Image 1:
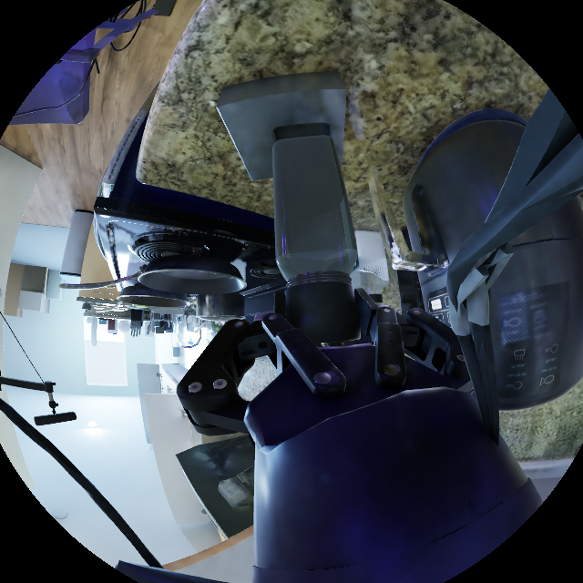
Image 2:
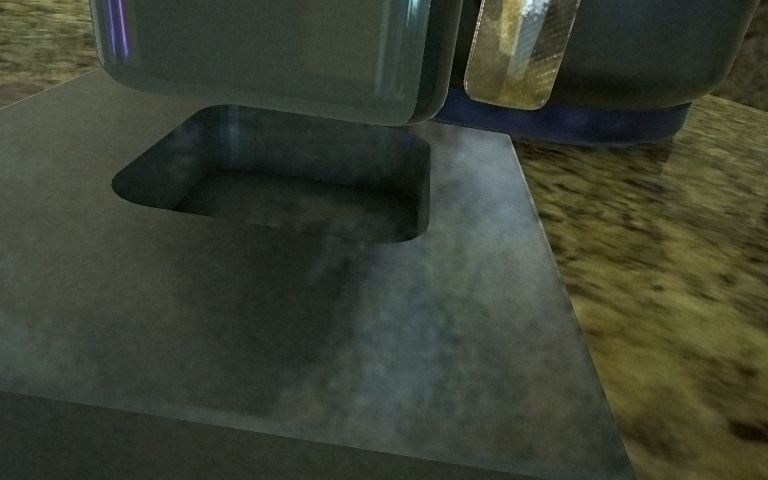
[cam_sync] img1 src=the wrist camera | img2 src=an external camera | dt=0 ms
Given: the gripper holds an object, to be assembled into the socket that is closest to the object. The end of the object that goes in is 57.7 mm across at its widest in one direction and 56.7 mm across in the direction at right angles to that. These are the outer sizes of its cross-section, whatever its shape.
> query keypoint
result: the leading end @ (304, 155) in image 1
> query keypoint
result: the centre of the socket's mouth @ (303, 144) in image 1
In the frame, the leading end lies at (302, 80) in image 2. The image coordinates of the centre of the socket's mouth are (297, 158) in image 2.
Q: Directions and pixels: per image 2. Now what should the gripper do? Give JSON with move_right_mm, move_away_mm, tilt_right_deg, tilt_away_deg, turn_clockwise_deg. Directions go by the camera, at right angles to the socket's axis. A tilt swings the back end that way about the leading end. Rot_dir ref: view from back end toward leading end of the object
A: {"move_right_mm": -0.1, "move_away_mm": 0.0, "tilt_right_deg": 1, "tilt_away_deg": -2, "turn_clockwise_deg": -1}
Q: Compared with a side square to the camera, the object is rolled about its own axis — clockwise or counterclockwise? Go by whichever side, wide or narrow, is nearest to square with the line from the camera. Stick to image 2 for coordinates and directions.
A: Clockwise
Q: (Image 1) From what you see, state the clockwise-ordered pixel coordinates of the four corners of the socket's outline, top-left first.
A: (269, 127), (332, 121), (332, 160), (280, 165)
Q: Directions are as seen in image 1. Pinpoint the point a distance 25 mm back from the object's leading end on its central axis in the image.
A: (307, 173)
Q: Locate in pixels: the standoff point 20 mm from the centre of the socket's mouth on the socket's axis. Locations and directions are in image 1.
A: (305, 157)
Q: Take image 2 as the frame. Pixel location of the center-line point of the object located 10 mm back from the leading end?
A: (304, 26)
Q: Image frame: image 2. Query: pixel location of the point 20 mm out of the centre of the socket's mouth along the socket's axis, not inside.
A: (302, 64)
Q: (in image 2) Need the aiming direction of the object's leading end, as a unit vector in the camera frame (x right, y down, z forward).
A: [-0.11, 0.87, 0.48]
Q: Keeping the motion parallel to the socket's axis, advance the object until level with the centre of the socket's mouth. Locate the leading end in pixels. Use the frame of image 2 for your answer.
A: (297, 158)
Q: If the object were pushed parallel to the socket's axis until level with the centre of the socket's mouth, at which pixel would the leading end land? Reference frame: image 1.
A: (303, 144)
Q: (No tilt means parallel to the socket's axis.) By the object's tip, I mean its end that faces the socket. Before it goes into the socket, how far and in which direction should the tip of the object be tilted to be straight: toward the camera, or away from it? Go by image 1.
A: 2° toward the camera
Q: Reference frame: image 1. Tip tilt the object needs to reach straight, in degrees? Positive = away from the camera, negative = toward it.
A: -2°
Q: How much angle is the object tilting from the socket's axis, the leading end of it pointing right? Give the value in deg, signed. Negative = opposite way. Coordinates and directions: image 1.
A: -2
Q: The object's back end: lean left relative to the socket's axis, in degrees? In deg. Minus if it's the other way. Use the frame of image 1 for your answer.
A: -2
